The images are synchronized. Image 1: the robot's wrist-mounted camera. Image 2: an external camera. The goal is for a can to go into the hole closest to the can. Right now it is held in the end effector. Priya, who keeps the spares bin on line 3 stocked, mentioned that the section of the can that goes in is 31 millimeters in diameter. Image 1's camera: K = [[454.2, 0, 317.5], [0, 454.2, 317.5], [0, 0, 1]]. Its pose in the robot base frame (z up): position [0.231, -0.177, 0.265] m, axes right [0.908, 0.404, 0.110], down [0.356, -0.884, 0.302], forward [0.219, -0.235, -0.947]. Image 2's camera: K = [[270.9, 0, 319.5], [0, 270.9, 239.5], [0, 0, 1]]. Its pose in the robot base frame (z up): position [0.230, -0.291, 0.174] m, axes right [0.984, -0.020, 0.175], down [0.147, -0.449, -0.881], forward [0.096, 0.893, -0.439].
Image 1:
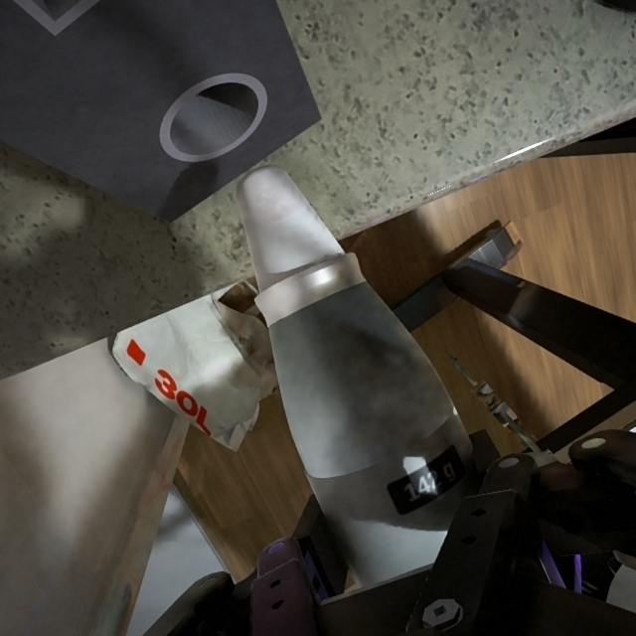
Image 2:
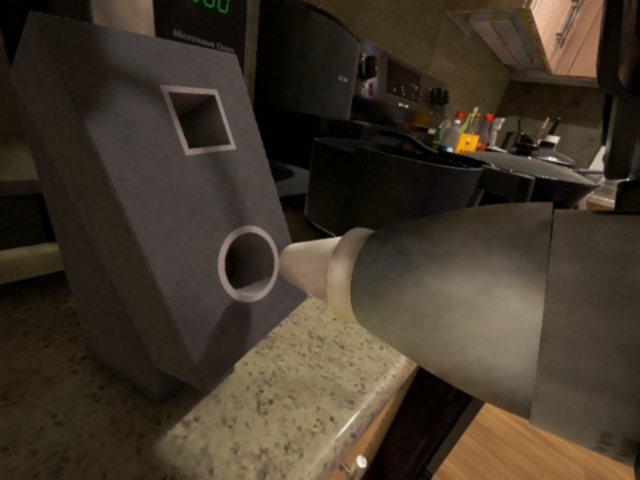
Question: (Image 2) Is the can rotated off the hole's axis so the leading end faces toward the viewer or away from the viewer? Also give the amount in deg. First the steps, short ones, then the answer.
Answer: If it were straight, the can would be seen about 47° from end-on
It's seen about 44° from end-on
Its rear end leans 47 - 44 = 3° toward the viewer, so its leading end points away from the viewer
Answer: 3° away
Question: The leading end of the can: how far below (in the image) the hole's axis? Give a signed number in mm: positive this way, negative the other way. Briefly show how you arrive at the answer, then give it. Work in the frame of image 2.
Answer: Leading end at (289, 261), hole at (251, 263)
Gap along the axis ≈ 24.4 mm
Pushed straight in, it lands at (255, 261)
Its miss has a component of 1.7 px toward the top of the picture
Scale that way ≈ 1.89 px/mm
Offset = 1.7 / 1.89 = 0.9 mm
Answer: -0.9
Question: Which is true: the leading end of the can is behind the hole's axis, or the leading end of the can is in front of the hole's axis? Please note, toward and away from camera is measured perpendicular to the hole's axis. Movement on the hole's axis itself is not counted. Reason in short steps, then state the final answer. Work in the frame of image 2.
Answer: Image 2: leading end at (289, 261), hole at (251, 263)
Image 1: leading end at (257, 175), hole at (215, 121)
Let g be the gap along the axis, d the offset away from image 2's camera, and s the offset downward in image 2
s ≈ -0.9 mm
In image 2 it looks 17.7 mm out along the axis: 0.64 g + 0.77 d = 17.7
In image 1 it looks 2.9 mm across the axis (right is positive): 0.95 d - 0.31 s = 2.9
Solving: g = 24.3 mm, d = 2.8 mm
Answer: behind
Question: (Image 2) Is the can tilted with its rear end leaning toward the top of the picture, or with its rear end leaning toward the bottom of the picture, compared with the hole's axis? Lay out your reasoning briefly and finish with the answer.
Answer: Leading end at (289, 261)
50 mm back along its center line: (384, 280)
If it were straight, that would be at (388, 261)
The difference has a component of 19.1 px toward the bottom of the picture
At about 2.73 px/mm, that's 19.1 / 2.73 = 7.0 mm
Its rear end leans asin(7.0 / 50) = 8° that way, so its leading end points toward the top of the picture
Answer: down
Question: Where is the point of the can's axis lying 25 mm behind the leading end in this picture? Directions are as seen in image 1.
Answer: (288, 242)
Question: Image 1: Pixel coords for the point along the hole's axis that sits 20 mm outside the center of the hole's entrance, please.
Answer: (243, 169)
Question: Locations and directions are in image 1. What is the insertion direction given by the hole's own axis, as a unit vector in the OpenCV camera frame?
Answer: [-0.50, -0.85, 0.14]
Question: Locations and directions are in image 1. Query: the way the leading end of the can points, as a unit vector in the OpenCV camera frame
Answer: [-0.42, -0.91, 0.02]
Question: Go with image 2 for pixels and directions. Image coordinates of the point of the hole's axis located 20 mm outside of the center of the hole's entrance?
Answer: (279, 263)
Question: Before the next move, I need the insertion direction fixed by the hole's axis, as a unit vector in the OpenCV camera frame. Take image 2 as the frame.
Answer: [-0.81, 0.05, 0.59]
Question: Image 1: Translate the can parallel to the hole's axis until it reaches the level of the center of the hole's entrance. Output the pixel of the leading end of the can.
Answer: (222, 117)
